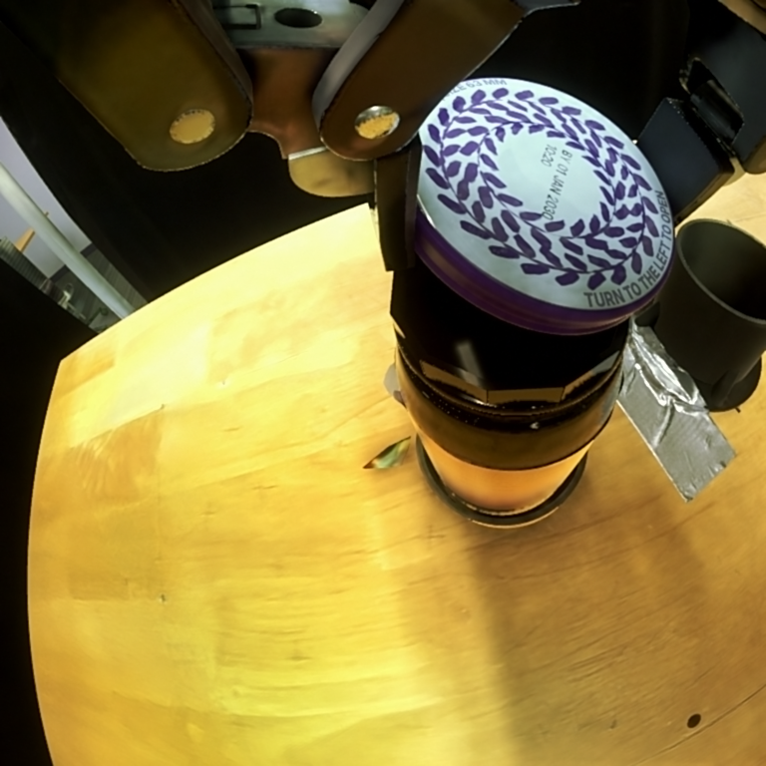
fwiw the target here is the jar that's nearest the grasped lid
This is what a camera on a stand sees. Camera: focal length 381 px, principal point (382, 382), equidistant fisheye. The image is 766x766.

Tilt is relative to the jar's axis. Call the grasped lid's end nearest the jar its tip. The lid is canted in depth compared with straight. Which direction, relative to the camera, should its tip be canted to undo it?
Toward the camera
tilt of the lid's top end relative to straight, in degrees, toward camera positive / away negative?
+16.4°
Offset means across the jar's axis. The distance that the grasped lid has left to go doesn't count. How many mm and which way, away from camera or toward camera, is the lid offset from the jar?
12.2 mm away from the camera.
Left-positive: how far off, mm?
-6.0 mm
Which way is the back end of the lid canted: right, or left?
It's canted right.
